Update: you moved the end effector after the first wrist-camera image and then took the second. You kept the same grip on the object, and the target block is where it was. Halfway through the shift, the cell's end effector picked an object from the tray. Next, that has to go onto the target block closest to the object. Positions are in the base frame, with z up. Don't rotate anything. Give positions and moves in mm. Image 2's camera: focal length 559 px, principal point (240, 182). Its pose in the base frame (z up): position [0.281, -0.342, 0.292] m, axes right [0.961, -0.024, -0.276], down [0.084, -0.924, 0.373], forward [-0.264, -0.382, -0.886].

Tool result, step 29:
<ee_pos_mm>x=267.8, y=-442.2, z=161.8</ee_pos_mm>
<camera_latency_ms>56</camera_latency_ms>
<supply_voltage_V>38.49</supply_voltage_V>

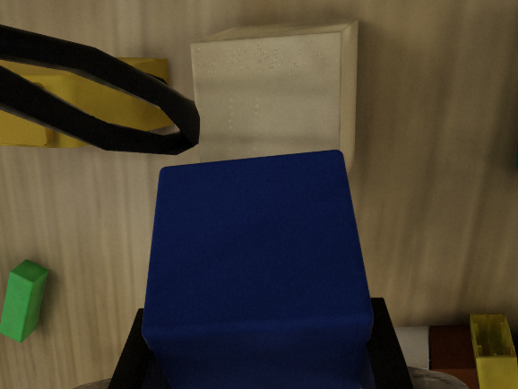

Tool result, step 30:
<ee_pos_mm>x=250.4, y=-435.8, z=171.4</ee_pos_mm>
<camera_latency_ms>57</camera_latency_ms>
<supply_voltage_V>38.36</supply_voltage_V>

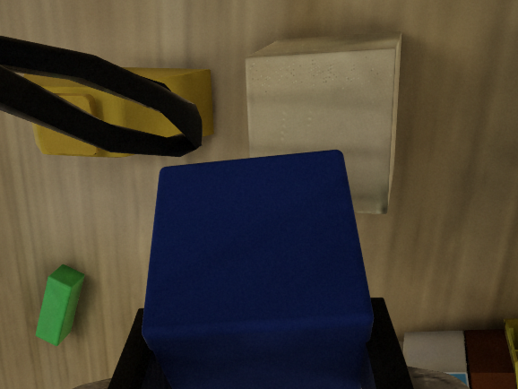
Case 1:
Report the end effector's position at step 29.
x=267.8, y=-442.2, z=161.8

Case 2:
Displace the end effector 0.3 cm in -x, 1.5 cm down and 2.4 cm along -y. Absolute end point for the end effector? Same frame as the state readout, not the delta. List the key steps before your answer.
Now at x=250.4, y=-435.8, z=171.4
Move by x=-3.0, y=-24.0, z=-15.0
x: 250.4 - 3.0 = 247.4
y: -435.8 - 24.0 = -459.8
z: 171.4 - 15.0 = 156.4
So: x=247.4, y=-459.8, z=156.4
